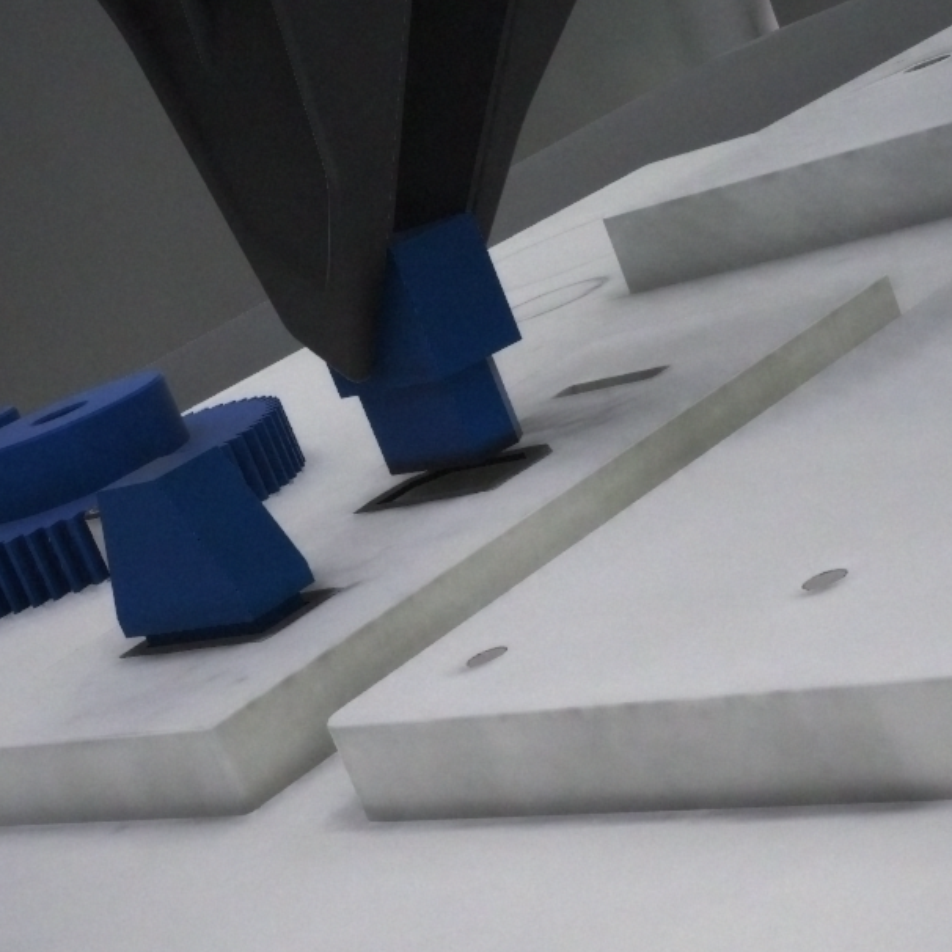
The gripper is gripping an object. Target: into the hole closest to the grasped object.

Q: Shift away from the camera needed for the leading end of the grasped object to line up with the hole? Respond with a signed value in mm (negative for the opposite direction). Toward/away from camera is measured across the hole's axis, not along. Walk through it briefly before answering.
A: Lower end at (463, 453), hole at (458, 477)
Gap along the axis ≈ 1.8 mm
Pushed straight in, it lands at (470, 468)
Its miss has a component of 3.7 px farther from the camera
Scale that way ≈ 1.74 px/mm
Offset = 3.7 / 1.74 = 2.1 mm
Answer: -2.1
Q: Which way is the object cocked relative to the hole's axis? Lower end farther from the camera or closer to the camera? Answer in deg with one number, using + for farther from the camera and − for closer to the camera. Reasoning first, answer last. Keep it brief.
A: Lower end at (463, 453)
20 mm back along its center line: (395, 285)
If it were straight, that would be at (396, 285)
The difference has a component of 0.4 px farther from the camera
At about 1.01 px/mm, that's 0.4 / 1.01 = 0.4 mm
Its back end leans asin(0.4 / 20) = 1° that way, so its lower end points closer to the camera
Answer: -1
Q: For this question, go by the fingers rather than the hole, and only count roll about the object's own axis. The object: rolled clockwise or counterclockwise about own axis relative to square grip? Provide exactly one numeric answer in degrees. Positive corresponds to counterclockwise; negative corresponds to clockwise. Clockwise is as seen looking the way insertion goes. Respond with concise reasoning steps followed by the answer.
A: Across its lower end, its midline runs from (433, 469) to (493, 437)
Square in the fingers, that would run from (435, 469) to (492, 437)
So it's rolled about 3° clockwise
Answer: -3
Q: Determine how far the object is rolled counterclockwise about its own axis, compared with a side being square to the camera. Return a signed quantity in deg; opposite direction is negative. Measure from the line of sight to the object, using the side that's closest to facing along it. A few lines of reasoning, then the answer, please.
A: Across its lower end, its midline runs from (433, 469) to (493, 437)
Square to the camera, that would run from (426, 468) to (501, 438)
So it's rolled about 34° counterclockwise
Answer: 34
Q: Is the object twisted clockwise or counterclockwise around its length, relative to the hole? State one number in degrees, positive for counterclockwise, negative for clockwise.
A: -10
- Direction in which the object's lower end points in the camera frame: [0.36, 0.90, 0.23]
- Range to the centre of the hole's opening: 26.0 cm
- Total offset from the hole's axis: 2.6 mm
